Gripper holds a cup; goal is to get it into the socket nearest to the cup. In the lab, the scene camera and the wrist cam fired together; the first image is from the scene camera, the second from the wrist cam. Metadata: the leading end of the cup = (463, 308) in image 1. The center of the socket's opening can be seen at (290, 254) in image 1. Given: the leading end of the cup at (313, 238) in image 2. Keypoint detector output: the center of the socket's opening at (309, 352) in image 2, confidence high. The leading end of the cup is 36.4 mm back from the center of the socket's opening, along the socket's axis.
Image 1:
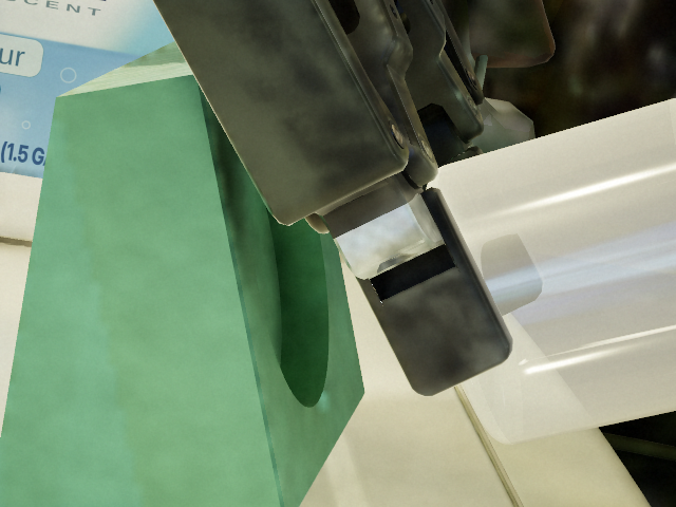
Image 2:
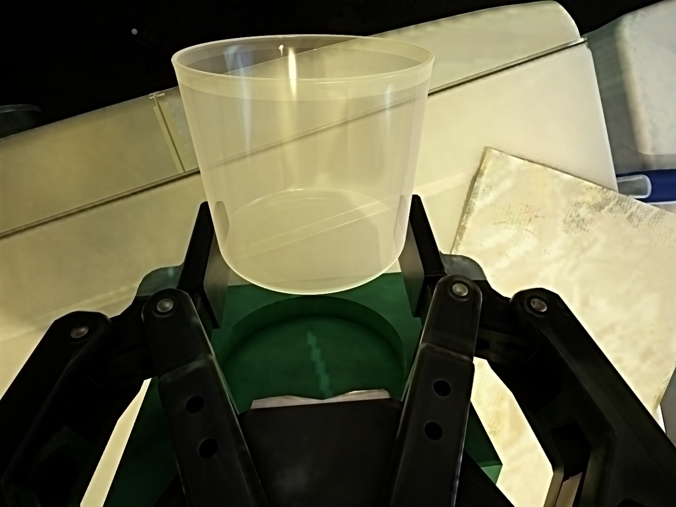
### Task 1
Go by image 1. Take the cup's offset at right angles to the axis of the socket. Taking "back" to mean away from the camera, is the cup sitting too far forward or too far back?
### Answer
too far forward
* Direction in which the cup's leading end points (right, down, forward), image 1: [-0.94, 0.25, 0.22]
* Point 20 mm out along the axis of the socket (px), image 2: (306, 307)
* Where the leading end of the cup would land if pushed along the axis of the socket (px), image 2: (317, 321)
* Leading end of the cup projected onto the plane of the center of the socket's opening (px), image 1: (300, 331)
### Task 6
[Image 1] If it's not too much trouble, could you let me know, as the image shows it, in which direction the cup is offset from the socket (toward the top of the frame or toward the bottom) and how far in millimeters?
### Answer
Toward the bottom of the frame, 17.0 mm
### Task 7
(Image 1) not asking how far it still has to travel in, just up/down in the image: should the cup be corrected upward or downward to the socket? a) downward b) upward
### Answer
b
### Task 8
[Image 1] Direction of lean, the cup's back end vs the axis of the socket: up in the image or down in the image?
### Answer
Up
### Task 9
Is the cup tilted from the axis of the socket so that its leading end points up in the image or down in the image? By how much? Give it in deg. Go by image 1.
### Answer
Down, 6°
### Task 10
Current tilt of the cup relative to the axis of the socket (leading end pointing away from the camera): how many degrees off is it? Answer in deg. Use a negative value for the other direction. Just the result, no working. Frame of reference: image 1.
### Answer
+1
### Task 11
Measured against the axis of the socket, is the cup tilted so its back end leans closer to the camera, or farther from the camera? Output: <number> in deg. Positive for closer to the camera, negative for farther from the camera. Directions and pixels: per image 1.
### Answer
+1
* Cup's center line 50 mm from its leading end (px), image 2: (306, 83)
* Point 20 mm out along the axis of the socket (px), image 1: (379, 241)
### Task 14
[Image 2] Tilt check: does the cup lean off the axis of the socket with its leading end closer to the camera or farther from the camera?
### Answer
Farther
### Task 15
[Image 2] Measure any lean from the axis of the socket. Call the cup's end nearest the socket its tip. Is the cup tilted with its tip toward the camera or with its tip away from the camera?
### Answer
It's tilted 6° with its tip away from the camera.
